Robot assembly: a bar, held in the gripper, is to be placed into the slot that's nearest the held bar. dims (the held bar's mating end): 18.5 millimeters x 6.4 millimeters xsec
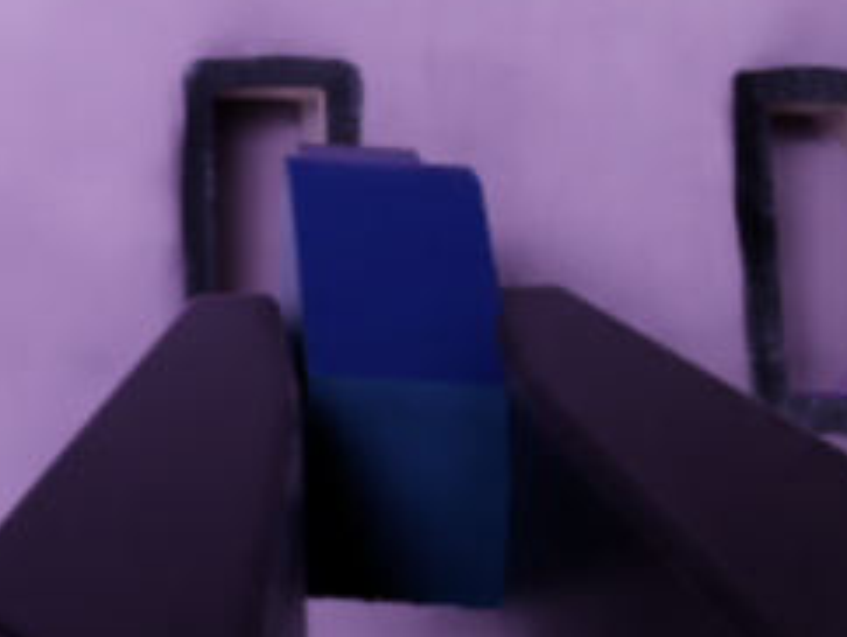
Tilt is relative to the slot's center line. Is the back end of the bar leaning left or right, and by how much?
Left, 6°

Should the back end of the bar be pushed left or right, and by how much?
Right, 6°

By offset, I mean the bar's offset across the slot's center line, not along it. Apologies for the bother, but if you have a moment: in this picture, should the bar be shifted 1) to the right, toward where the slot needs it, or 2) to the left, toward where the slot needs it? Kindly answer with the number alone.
2

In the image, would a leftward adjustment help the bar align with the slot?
Yes

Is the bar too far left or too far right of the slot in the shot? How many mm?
Right, 0.8 mm

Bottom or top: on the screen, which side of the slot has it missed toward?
bottom

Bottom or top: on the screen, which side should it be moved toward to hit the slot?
top

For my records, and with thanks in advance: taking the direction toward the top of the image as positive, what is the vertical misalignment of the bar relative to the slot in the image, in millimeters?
-4.2 mm

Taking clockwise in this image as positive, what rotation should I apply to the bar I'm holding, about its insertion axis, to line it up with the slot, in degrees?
-3°

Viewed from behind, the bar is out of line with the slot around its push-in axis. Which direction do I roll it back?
Counterclockwise

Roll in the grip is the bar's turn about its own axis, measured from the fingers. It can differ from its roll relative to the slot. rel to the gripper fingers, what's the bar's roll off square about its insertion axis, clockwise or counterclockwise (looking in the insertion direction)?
clockwise

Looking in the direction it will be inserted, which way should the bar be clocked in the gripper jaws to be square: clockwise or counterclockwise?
Counterclockwise

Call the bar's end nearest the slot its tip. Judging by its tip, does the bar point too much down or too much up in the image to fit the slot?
up

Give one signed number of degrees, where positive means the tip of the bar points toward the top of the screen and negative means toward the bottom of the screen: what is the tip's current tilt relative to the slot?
16
